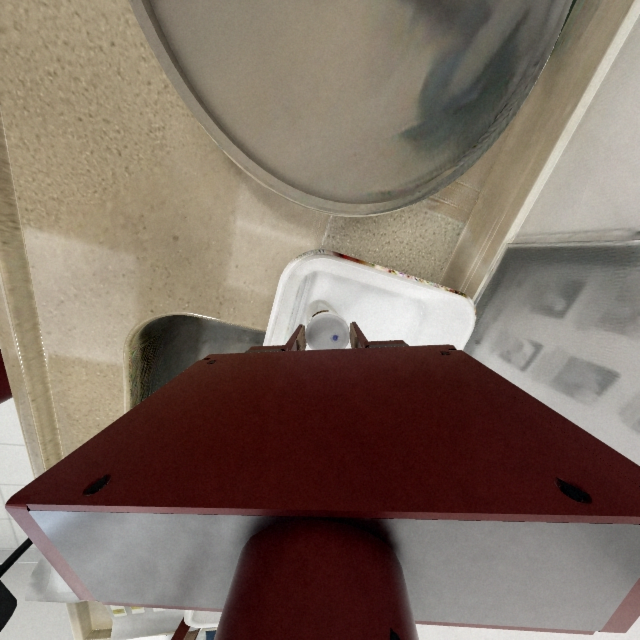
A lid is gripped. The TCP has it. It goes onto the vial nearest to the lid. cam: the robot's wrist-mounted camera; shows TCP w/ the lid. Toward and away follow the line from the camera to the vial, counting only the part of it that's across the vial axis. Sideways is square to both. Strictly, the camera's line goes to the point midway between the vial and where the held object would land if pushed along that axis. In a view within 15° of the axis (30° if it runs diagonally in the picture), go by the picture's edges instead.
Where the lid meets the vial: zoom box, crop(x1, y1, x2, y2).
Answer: crop(260, 280, 360, 380)
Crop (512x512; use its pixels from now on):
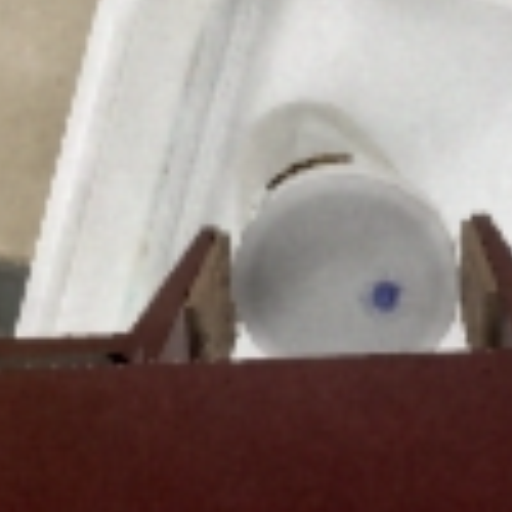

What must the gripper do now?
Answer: Tilt the lid's rear end 7.5° to the right and 8.6° further from the camera, pivoting on its leading end. Then push it straight on.

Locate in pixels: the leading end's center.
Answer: (346, 270)

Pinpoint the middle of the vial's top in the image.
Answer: (332, 238)

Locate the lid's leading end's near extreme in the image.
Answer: (308, 168)

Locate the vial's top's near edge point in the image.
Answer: (300, 155)

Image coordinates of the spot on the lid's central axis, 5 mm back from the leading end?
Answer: (345, 279)

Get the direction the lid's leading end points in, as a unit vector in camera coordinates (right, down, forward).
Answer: [0.06, -0.25, 0.97]

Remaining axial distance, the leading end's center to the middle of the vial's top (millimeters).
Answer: Unclear at this size: roughly 2 to 24 mm. A closer look would help.

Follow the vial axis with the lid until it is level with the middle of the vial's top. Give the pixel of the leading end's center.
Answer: (333, 238)

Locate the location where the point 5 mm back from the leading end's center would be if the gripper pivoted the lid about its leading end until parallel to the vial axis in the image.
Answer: (350, 281)
